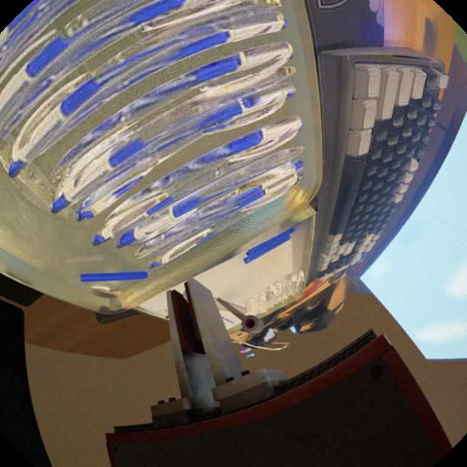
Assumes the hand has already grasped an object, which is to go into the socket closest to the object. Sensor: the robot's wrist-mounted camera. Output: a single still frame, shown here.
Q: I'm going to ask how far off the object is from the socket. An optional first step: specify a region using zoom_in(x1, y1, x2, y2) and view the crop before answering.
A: zoom_in(200, 250, 300, 350)
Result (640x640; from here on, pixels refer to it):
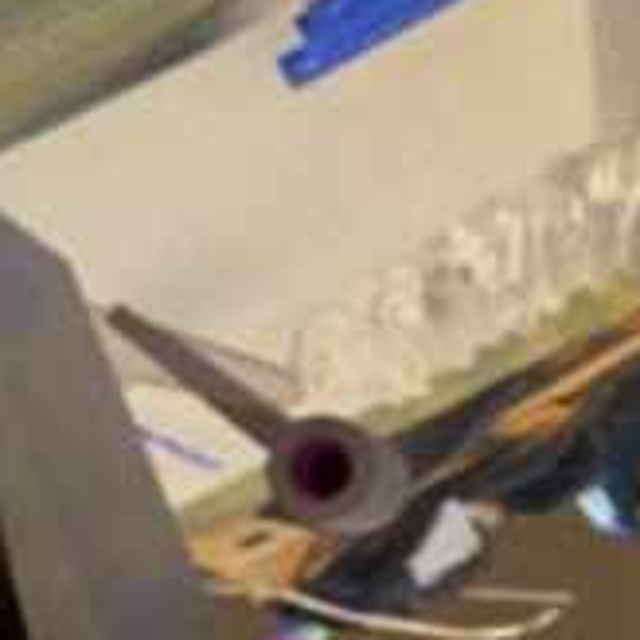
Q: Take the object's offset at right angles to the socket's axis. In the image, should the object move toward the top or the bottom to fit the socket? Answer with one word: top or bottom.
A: bottom
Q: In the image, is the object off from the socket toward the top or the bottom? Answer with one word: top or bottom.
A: top
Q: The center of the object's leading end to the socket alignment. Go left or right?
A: Right
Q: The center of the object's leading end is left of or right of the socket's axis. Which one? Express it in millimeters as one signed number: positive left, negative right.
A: 1.6
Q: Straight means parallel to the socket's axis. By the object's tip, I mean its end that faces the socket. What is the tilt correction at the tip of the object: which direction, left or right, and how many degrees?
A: Left, 4.1°
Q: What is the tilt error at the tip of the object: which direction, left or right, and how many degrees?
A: Right, 4.1°
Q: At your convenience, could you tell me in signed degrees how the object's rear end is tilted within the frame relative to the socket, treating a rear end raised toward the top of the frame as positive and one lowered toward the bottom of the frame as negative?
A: -3.1°
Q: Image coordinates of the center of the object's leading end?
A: (297, 393)
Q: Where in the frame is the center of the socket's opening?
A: (319, 468)
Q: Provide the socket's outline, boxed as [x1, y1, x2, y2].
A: [290, 439, 349, 498]
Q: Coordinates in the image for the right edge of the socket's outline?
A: (350, 467)
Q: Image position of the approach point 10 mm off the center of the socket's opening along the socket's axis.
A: (308, 464)
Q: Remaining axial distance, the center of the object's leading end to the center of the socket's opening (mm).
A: Unclear when looking along the axis: probably 0 to 22 mm. A side view would settle it.
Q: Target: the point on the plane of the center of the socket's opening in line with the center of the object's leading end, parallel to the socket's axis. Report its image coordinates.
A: (310, 401)
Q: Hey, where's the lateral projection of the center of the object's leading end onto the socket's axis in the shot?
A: (306, 463)
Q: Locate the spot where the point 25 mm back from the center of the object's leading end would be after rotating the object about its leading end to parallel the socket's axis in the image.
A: (262, 373)
